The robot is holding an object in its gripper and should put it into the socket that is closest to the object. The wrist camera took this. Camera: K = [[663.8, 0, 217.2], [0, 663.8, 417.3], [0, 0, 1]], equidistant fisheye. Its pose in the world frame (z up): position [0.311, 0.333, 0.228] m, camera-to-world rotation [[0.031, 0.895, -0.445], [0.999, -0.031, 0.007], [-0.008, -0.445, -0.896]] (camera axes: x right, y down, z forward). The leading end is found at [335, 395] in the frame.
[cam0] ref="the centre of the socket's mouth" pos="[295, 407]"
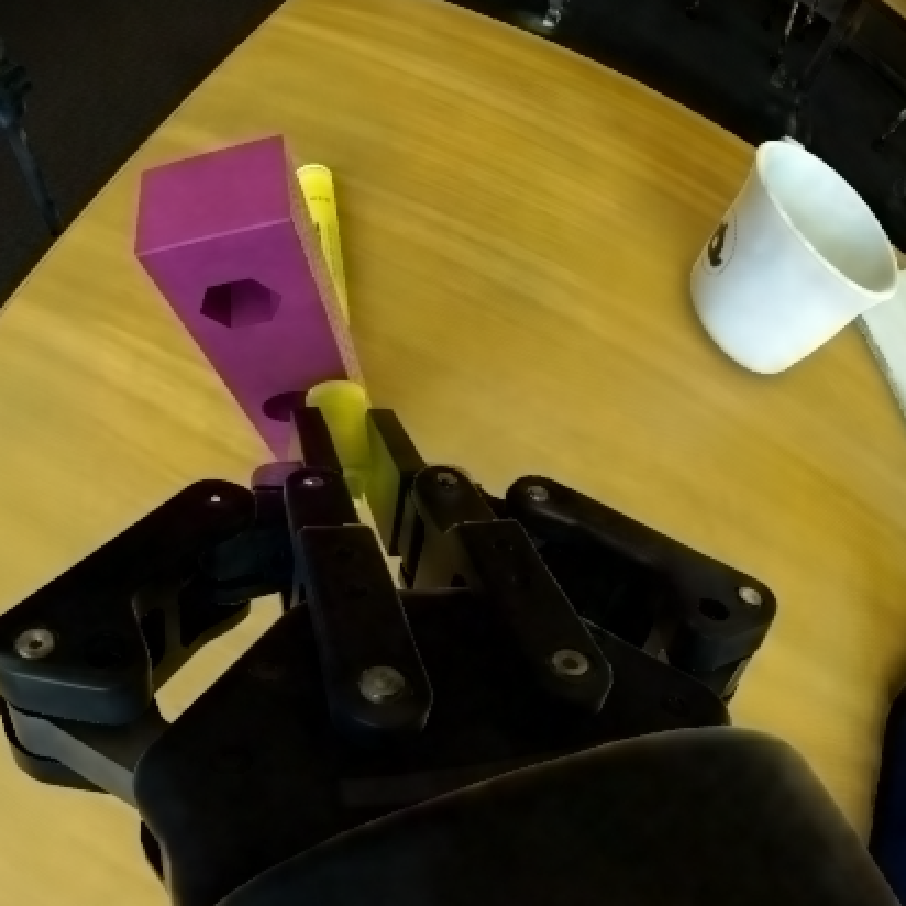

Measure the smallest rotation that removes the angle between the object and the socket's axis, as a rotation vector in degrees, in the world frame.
[0, 3, 1]

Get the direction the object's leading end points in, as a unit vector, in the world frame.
[-1.00, 0.04, -0.05]

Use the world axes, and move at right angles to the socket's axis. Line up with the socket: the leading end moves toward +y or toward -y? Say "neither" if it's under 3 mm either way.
-y

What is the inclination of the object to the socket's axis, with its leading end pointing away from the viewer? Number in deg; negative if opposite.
3

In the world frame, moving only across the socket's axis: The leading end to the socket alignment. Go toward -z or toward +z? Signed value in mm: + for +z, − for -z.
-9

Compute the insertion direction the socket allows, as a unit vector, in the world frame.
[-1.00, 0.03, 0.00]

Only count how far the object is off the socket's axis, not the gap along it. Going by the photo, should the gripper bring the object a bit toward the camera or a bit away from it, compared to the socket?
A bit away from the camera, 8 mm.
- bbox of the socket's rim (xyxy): [261, 391, 329, 422]
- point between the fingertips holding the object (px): [338, 443]
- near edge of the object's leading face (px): [334, 379]
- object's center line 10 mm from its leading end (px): [338, 427]
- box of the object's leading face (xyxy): [306, 379, 364, 410]
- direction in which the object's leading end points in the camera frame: [0.01, -0.87, 0.49]
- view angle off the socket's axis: 63°
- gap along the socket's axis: 1 mm
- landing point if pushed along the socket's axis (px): [334, 391]
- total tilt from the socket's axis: 3°
